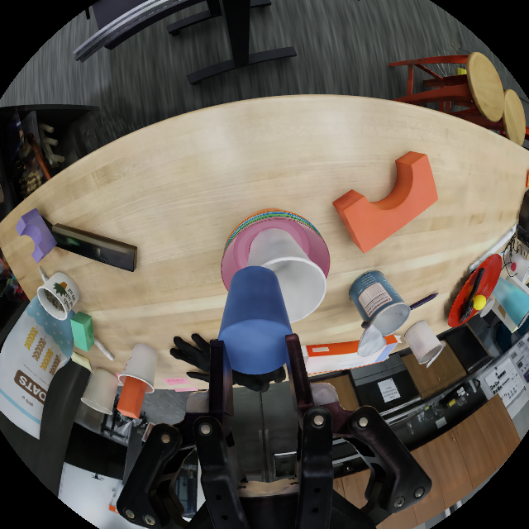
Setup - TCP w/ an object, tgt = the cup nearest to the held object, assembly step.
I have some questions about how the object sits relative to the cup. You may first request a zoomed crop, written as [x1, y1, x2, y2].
[90, 160, 360, 430]
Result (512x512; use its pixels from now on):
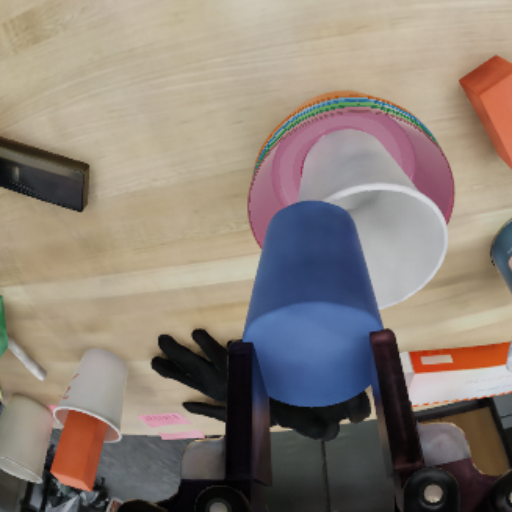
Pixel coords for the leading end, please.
(312, 240)
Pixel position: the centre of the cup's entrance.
(367, 258)
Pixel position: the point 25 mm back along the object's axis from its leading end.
(313, 269)
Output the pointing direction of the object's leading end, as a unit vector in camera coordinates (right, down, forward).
[-0.07, -0.33, 0.94]
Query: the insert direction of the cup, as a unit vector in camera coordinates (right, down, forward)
[-0.08, -0.53, 0.85]
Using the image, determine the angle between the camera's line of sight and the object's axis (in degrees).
25
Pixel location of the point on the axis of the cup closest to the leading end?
(369, 267)
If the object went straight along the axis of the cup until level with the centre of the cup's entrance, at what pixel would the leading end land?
(311, 231)
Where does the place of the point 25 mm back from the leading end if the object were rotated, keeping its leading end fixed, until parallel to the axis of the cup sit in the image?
(315, 281)
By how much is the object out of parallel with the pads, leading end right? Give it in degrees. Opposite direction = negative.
0
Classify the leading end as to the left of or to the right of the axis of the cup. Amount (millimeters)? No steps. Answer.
23 mm left
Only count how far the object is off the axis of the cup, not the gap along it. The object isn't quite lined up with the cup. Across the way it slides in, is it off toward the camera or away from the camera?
toward
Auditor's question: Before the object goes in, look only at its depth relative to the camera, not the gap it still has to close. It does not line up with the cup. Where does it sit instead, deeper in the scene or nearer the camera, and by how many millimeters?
Nearer the camera, 21 mm
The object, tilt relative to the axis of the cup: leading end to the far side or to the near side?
far side
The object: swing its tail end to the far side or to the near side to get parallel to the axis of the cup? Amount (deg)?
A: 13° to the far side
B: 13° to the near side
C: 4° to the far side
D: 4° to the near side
A
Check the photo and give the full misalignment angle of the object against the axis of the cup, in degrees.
13
